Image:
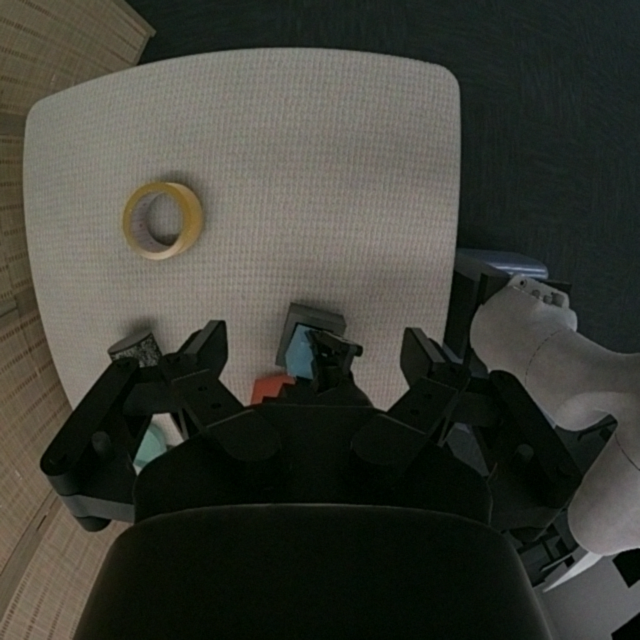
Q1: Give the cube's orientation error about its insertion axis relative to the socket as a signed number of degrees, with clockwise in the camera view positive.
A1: 5.9°

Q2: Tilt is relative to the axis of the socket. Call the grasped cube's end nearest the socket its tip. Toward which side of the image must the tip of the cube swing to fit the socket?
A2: Right

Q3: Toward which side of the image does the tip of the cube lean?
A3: Left
